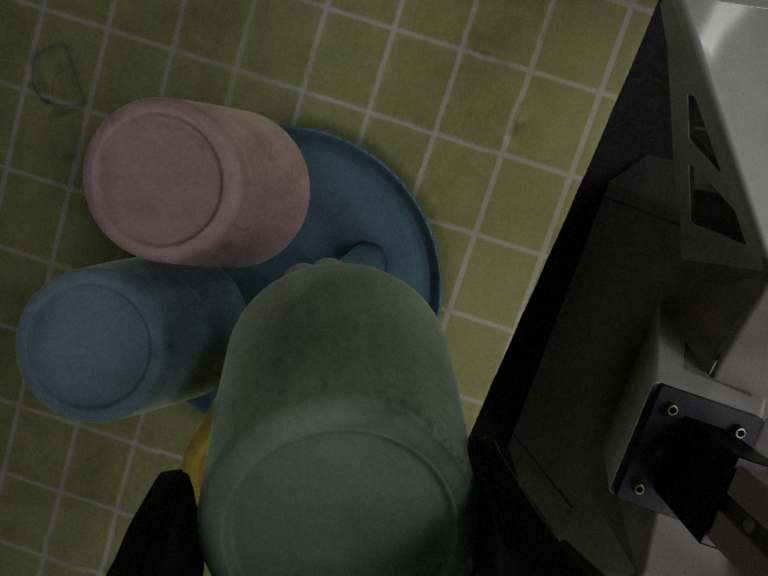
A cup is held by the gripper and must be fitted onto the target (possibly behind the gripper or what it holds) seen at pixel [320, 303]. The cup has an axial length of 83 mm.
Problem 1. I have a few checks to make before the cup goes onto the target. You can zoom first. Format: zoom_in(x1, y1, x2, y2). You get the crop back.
zoom_in(130, 190, 510, 570)
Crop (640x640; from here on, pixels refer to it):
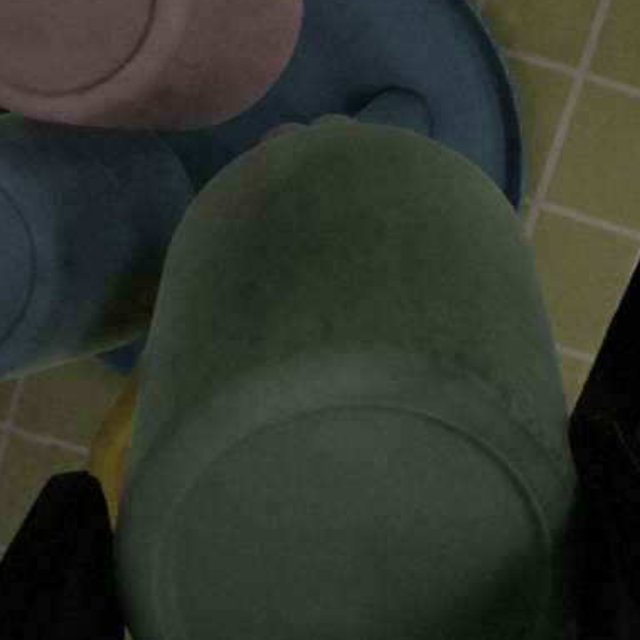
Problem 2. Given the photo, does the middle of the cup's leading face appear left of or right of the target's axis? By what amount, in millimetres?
right, 8 mm
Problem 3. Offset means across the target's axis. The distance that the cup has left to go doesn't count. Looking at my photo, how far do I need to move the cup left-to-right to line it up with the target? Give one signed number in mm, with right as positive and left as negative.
-8 mm
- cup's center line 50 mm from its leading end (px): x=352, y=437
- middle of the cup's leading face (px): x=353, y=306
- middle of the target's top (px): x=320, y=191
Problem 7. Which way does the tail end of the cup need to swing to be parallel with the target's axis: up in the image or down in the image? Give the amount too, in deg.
up, 7.3°
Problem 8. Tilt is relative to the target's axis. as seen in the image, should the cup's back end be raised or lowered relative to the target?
it should be raised.
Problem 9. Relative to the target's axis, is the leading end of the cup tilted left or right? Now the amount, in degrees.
left, 7.5°
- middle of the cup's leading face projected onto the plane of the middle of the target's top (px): x=360, y=292
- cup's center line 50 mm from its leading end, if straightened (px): x=307, y=398
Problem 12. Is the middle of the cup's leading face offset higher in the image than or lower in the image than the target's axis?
lower
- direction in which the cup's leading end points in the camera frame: [-0.07, -0.25, 0.97]
